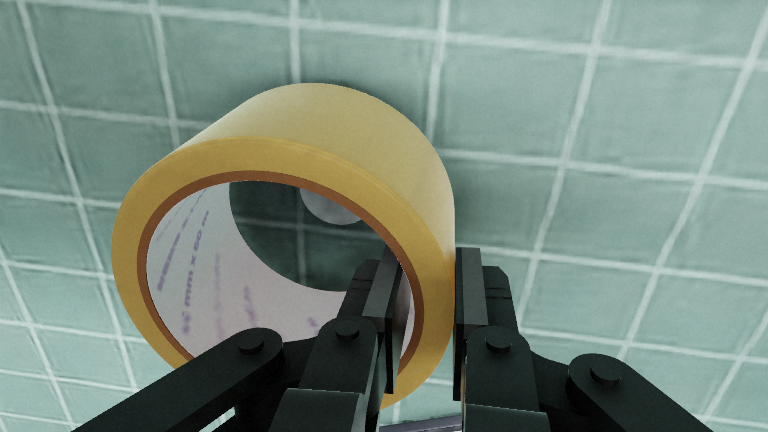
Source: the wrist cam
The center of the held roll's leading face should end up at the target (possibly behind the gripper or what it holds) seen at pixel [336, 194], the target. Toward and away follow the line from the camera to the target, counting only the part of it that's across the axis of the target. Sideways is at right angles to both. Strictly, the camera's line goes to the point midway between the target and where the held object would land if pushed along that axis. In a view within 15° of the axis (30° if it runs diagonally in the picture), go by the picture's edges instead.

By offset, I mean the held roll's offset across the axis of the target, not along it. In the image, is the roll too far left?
Yes
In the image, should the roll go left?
No
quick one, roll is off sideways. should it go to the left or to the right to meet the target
to the right
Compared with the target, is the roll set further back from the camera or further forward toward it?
Further back
